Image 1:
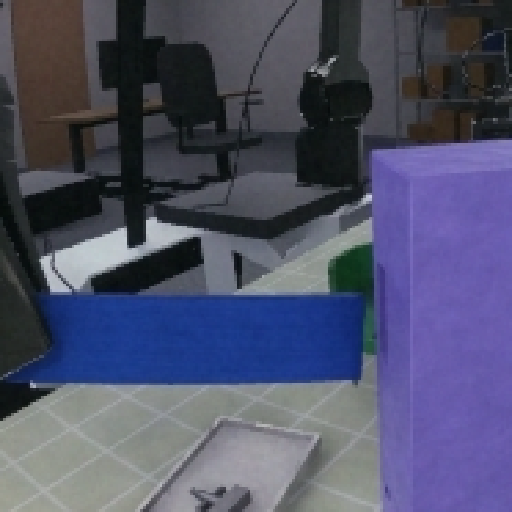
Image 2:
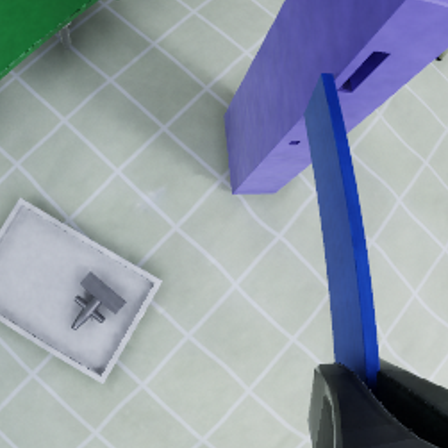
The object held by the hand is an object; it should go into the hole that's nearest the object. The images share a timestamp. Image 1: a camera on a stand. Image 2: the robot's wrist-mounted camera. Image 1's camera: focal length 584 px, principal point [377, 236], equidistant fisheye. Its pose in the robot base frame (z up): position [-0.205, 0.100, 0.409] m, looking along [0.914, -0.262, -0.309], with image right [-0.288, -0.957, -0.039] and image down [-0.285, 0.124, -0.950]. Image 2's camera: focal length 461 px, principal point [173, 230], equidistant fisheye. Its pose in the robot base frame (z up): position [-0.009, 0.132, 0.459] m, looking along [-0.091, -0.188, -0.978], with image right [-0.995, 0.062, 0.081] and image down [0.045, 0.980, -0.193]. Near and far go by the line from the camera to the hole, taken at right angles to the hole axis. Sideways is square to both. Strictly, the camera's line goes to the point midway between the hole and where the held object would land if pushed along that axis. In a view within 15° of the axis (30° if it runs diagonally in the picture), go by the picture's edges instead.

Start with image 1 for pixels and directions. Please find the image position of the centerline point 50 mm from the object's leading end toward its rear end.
[173, 340]
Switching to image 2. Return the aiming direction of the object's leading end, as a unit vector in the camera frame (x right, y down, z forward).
[-0.03, -0.95, 0.31]
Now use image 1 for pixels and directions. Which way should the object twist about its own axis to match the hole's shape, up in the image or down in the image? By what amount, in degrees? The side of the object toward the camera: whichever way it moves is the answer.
Down, 8°
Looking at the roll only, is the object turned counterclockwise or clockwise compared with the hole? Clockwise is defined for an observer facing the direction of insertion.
Counterclockwise
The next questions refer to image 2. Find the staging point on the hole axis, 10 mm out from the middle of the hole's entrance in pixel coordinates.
[368, 101]
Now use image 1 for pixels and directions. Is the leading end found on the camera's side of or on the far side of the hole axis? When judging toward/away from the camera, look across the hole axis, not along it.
Far side
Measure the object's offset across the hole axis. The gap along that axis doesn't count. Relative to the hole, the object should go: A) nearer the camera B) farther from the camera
A
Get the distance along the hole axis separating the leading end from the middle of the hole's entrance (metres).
0.0026 m
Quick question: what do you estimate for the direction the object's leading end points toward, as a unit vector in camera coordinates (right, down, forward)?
[0.97, 0.01, 0.26]
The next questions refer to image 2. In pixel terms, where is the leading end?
[317, 94]
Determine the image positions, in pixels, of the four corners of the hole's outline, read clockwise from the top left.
[373, 50], [391, 53], [352, 92], [336, 91]
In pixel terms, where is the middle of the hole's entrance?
[362, 73]
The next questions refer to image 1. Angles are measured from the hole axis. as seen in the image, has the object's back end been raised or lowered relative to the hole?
it's been raised.
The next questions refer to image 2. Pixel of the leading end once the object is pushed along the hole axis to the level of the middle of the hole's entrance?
[315, 87]
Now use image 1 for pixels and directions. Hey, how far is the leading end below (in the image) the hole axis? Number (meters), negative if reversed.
0.0045
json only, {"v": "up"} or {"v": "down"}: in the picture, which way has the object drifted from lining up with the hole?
{"v": "down"}
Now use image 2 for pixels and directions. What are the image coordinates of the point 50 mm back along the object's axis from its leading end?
[343, 244]
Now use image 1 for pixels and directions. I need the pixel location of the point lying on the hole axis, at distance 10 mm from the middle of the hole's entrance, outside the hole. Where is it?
[343, 321]
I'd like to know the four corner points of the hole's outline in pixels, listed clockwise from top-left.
[377, 261], [385, 271], [387, 367], [380, 354]
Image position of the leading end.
[362, 336]
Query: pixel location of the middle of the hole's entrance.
[383, 315]
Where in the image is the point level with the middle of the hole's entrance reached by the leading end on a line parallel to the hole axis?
[371, 335]
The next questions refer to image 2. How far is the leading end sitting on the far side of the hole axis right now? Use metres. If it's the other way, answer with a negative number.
0.0040
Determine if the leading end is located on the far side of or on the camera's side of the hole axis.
Far side
